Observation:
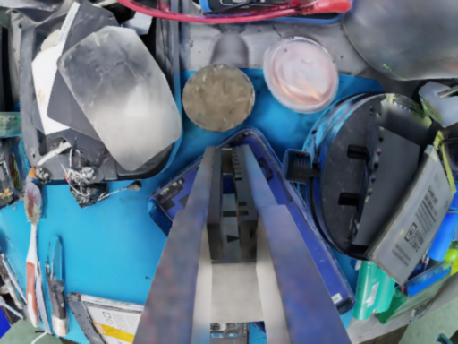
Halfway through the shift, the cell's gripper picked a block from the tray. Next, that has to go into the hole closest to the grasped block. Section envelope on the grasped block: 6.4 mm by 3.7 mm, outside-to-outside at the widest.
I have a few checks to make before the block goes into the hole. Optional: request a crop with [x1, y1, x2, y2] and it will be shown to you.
[160, 120, 280, 240]
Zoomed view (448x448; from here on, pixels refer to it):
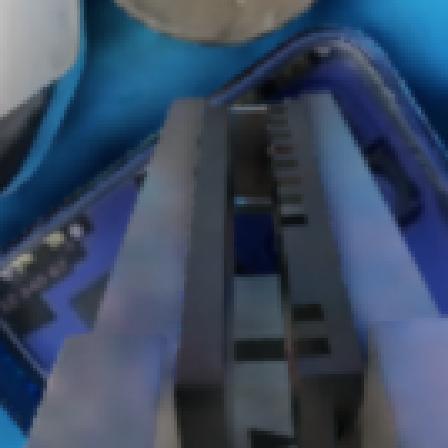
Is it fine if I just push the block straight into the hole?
Not yet. Twist the block 6.0 degrees clockwise, as seen from its back end. Then slide it straight in.
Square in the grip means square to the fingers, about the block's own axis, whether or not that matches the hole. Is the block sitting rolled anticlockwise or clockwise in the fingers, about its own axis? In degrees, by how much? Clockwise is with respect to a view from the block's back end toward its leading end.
Can't tell exactly from this view: somewhere between 10.0 degrees clockwise and 19.0 degrees anticlockwise. I'd look again from closer, or from another side.
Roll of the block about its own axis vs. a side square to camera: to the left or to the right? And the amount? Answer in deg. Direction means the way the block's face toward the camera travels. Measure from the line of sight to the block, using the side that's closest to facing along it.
Unclear from this view: somewhere between 15.0 degrees left and 15.0 degrees right. A closer look or another angle would help.
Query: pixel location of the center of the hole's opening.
[263, 349]
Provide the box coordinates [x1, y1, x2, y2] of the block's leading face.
[229, 207, 285, 216]
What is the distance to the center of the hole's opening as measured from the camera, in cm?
10.6 cm
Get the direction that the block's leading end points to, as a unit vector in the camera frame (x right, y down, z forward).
[0.04, 0.98, 0.18]
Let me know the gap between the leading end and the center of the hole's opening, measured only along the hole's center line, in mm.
17.3
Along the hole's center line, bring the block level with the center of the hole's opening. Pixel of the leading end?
[262, 347]
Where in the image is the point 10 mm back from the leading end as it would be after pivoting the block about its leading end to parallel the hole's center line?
[253, 129]
